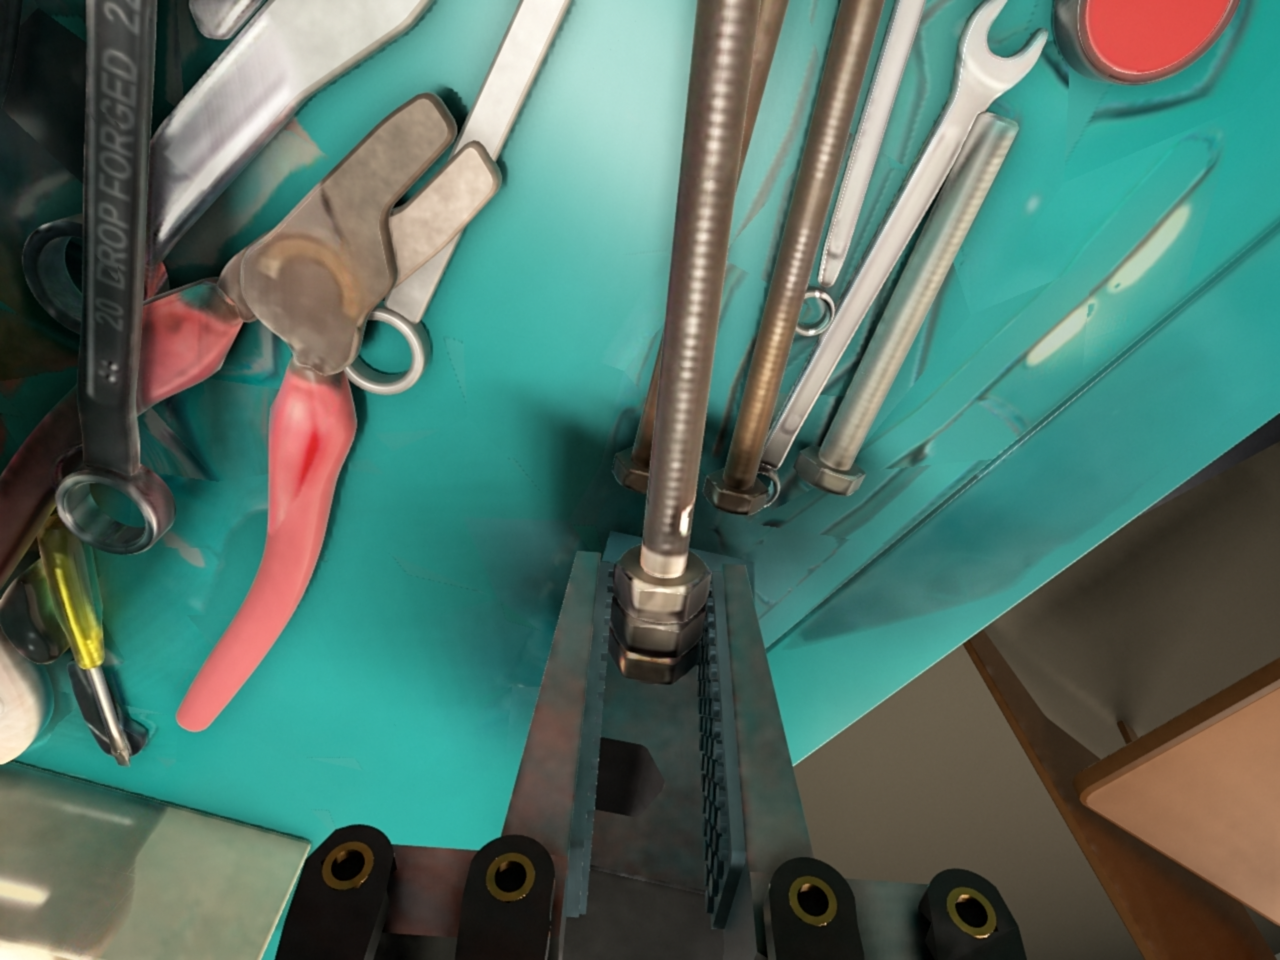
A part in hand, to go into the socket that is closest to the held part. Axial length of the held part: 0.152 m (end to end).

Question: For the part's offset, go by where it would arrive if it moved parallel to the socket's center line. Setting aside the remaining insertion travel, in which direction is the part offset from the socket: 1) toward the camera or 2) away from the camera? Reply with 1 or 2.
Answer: 2

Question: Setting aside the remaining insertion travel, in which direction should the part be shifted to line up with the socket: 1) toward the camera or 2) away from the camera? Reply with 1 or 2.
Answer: 1

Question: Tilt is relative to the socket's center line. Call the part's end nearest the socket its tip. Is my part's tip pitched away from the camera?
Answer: No.

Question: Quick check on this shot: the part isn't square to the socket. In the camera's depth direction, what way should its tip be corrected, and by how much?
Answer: Away from the camera, 3.2°

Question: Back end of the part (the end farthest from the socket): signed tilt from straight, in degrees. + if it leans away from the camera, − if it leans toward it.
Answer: 3.2°

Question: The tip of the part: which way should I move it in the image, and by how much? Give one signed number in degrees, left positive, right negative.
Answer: 5.6°

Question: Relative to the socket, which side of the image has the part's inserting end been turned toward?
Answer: Right

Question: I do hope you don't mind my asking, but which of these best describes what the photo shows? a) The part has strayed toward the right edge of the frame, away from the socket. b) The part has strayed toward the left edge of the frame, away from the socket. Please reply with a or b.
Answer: a

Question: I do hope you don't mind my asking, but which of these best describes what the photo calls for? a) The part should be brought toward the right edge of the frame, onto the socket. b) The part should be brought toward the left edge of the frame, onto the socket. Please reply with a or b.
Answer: b

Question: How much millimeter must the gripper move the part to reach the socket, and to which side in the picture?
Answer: 1.4 mm to the left
